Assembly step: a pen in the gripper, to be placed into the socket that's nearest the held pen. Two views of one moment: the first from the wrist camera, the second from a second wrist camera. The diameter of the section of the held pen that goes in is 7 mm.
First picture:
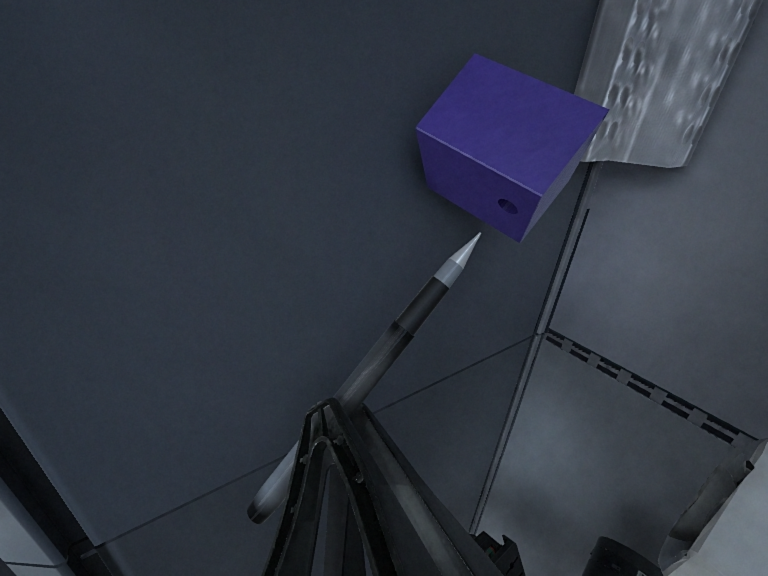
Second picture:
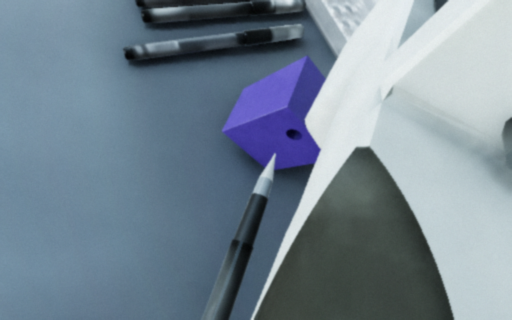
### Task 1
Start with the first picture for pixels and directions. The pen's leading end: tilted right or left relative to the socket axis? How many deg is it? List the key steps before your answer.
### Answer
Leading end at (480, 232)
50 mm back along its center line: (397, 336)
If it were straight, that would be at (398, 337)
The difference has a component of 1.0 px left
At about 2.69 px/mm, that's 1.0 / 2.69 = 0.4 mm
Its rear end leans asin(0.4 / 50) = 0° that way
Final answer: 0 deg

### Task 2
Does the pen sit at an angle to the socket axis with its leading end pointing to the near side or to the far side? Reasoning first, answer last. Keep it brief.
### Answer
If it were straight, the pen would be seen about 71° from end-on
It's seen about 73° from end-on
Its rear end leans 73 - 71 = 2° to the far side, so its leading end points to the near side
Final answer: near side

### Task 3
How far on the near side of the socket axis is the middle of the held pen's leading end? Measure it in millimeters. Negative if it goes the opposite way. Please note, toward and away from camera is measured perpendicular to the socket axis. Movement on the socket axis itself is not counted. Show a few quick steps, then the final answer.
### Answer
The first picture: leading end at (480, 232), socket at (507, 206)
The second picture: leading end at (275, 153), socket at (294, 134)
Let g be the gap along the axis, d the offset away from the first picture's camera, and s the offset to the right in the first picture
s ≈ -2.0 mm
In the first picture it looks 12.9 mm out along the axis: 0.91 g + 0.42 d = 12.9
In the second picture it looks -5.6 mm across the axis (right is positive): 0.63 d + 0.78 s = -5.6
Solving: g = 17.1 mm, d = -6.4 mm
Final answer: 6.4
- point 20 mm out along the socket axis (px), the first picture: (476, 245)
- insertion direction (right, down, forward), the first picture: [0.62, -0.78, 0.03]
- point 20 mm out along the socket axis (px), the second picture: (283, 165)
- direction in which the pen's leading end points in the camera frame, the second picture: [0.33, -0.83, 0.44]
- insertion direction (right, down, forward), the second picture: [0.34, -0.81, 0.47]
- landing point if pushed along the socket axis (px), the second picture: (285, 127)
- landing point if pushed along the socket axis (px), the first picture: (508, 197)

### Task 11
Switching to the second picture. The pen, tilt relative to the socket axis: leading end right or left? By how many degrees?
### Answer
left, 1 deg
